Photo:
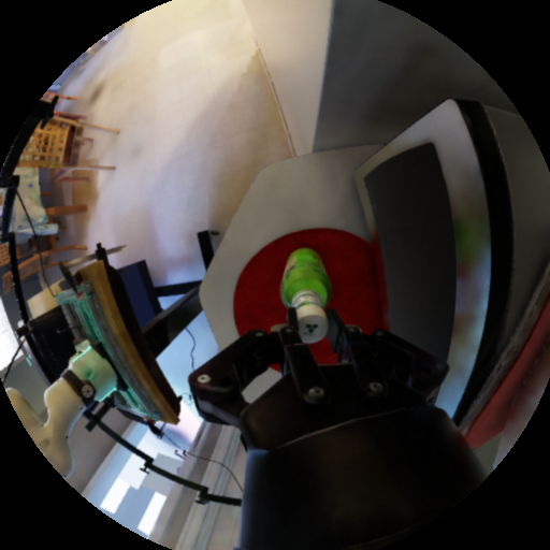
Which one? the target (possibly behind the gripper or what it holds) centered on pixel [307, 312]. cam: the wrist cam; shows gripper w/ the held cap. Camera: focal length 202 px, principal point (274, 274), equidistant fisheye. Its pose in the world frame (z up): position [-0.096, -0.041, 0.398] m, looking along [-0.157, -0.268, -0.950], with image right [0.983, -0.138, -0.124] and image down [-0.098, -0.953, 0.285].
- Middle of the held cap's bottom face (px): (308, 318)
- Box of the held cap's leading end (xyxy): [291, 303, 325, 332]
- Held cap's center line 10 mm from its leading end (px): (310, 324)
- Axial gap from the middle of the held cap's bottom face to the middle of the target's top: 23.5 mm
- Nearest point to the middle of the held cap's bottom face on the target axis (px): (307, 323)
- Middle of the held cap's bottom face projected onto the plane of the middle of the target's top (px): (308, 307)
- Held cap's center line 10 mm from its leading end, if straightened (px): (309, 324)

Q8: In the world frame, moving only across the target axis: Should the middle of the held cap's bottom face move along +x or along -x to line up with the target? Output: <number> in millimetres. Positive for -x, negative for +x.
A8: +1.4

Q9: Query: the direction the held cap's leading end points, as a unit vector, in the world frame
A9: [-0.09, 0.07, -0.99]

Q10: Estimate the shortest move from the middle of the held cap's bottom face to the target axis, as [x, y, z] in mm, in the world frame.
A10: [-1.4, -5.3, 0.0]

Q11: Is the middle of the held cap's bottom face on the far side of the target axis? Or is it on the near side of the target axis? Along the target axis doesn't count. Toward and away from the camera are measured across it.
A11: Near side

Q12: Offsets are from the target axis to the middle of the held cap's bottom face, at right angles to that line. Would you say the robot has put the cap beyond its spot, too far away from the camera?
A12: No

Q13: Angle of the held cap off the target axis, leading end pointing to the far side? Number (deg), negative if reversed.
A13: -4
